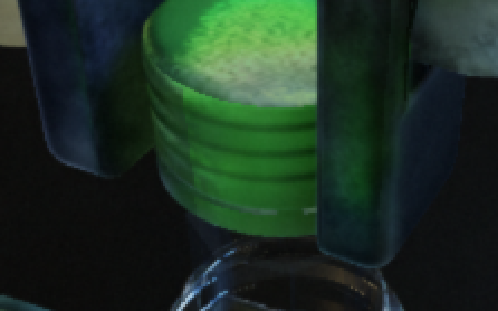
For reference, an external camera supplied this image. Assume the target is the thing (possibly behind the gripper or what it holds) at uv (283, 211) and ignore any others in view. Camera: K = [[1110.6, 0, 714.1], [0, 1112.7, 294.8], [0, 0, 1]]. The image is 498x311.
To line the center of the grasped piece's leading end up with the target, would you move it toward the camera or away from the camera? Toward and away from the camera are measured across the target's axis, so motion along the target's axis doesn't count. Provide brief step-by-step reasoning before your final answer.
Leading end at [284, 162], target at [283, 211]
Gap along the axis ≈ 5.6 mm
Pushed straight on, it lands at [286, 199]
Its miss has a component of 11.2 px away from the camera
Scale that way ≈ 5.65 px/mm
Offset = 11.2 / 5.65 = 2.0 mm
Final answer: Toward
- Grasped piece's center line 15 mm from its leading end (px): [277, 50]
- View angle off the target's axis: 49 degrees
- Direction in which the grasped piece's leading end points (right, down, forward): [-0.21, 0.70, 0.68]
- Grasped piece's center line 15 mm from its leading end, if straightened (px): [278, 50]
